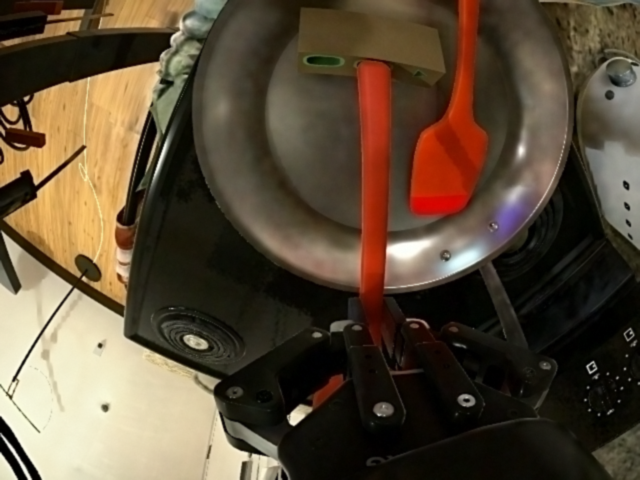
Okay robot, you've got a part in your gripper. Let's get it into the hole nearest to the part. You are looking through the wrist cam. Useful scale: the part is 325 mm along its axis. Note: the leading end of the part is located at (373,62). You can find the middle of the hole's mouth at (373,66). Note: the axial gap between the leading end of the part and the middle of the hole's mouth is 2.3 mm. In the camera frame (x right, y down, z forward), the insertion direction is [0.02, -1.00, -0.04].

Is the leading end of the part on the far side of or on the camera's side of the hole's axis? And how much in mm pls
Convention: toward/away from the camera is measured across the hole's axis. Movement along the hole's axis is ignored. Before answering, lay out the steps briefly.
Leading end at (373,62), hole at (373,66)
Gap along the axis ≈ 2.3 mm
Pushed straight in, it lands at (373,59)
Its miss has a component of 6.4 px towards the camera
Scale that way ≈ 0.86 px/mm
Offset = 6.4 / 0.86 = 7.4 mm
So: camera's side, 7.4 mm
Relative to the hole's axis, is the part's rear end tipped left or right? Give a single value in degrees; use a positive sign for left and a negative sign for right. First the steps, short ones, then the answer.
Leading end at (373,62)
50 mm back along its center line: (375,139)
If it were straight, that would be at (377,136)
The difference has a component of 1.6 px left
At about 1.77 px/mm, that's 1.6 / 1.77 = 0.9 mm
Its rear end leans asin(0.9 / 50) = 1° that way, so its leading end points right
So: 1
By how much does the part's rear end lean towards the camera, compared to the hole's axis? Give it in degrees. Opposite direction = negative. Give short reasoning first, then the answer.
Leading end at (373,62)
50 mm back along its center line: (375,139)
If it were straight, that would be at (377,136)
The difference has a component of 3.2 px away from the camera
At about 0.56 px/mm, that's 3.2 / 0.56 = 5.7 mm
Its rear end leans asin(5.7 / 50) = 7° that way, so its leading end points towards the camera
So: -7
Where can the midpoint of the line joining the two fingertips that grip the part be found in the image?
(370,311)
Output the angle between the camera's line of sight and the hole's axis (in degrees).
56°
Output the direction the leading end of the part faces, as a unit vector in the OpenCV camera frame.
[0.01, -0.99, -0.15]
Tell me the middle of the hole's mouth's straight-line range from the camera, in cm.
18.8 cm
